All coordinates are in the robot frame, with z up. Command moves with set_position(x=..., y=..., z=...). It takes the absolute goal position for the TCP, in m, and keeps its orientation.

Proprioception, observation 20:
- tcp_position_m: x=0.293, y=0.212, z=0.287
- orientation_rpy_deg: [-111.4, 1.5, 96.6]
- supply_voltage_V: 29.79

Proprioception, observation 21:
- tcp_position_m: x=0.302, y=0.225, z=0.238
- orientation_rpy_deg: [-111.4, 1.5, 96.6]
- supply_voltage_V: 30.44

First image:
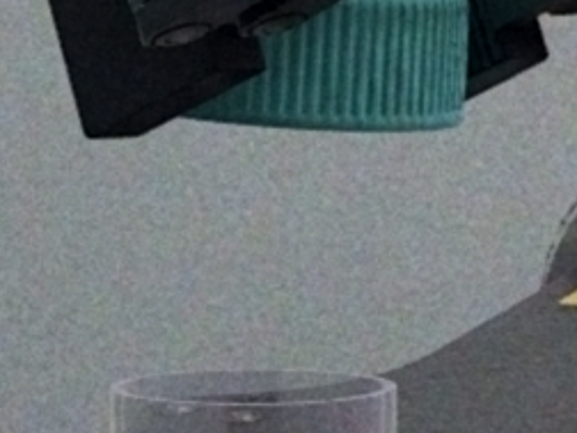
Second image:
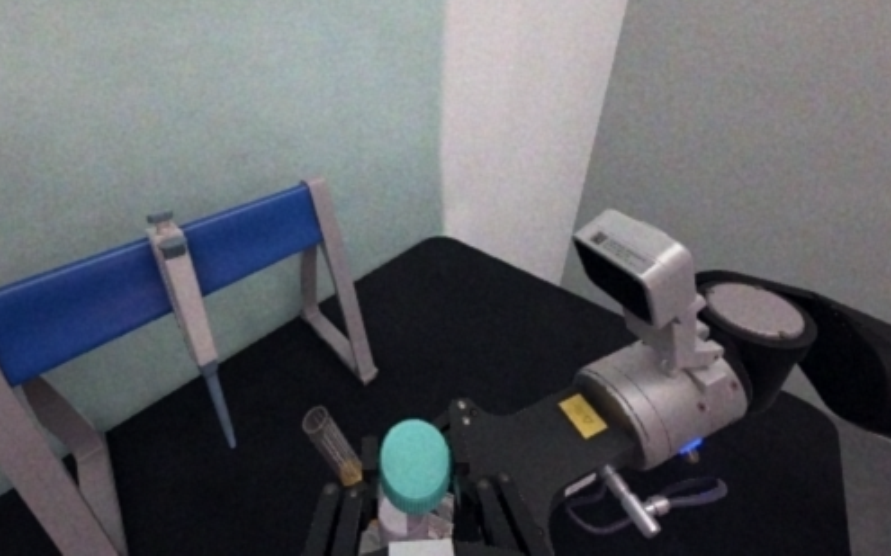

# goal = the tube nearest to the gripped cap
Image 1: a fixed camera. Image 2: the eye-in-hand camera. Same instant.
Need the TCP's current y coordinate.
0.225 m
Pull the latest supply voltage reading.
30.44 V
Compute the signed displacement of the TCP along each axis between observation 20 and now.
x=0.009, y=0.013, z=-0.049
